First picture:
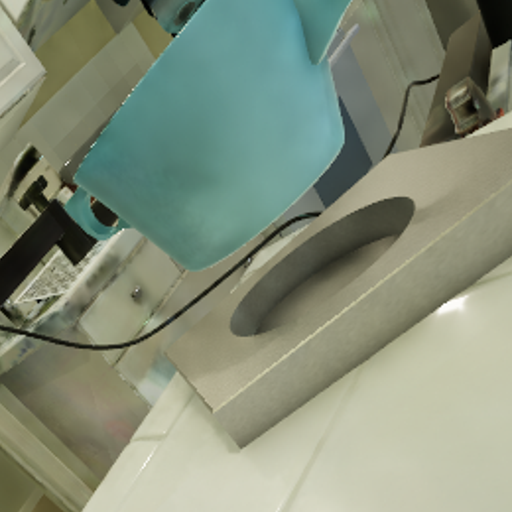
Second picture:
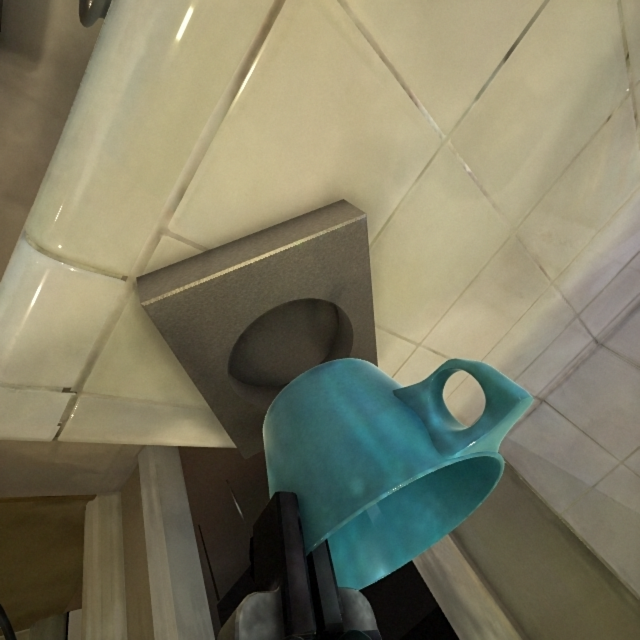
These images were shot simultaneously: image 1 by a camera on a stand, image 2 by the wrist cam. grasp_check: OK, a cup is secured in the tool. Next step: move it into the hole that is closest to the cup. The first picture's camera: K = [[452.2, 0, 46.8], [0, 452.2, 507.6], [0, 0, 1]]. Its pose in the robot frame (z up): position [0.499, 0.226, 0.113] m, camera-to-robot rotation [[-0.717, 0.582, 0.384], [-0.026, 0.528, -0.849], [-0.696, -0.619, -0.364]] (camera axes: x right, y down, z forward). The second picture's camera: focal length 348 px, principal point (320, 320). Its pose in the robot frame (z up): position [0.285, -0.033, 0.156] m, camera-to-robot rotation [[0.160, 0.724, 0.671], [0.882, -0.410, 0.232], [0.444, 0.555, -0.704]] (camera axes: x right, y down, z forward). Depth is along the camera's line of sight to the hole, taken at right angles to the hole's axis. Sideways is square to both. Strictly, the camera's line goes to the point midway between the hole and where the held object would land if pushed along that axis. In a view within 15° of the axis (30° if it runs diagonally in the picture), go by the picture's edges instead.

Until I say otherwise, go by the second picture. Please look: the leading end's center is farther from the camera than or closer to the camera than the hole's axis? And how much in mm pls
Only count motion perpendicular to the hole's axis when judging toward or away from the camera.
4.8 mm farther
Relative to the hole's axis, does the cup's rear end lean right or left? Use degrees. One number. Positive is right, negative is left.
-1
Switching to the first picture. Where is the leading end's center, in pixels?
(260, 212)
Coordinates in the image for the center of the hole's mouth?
(310, 270)
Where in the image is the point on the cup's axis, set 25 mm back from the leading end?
(227, 159)
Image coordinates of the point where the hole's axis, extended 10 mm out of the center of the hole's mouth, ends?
(299, 252)
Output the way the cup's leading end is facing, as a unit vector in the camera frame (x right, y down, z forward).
[0.69, 0.64, 0.34]
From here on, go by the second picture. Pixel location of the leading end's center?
(326, 407)
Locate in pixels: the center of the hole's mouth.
(296, 357)
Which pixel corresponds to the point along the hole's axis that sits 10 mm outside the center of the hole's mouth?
(303, 368)
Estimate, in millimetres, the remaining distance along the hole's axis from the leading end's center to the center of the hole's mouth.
35.3 mm
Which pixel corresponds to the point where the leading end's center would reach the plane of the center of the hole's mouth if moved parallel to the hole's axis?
(298, 362)
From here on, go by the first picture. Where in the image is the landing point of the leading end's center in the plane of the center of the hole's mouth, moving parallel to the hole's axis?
(300, 278)
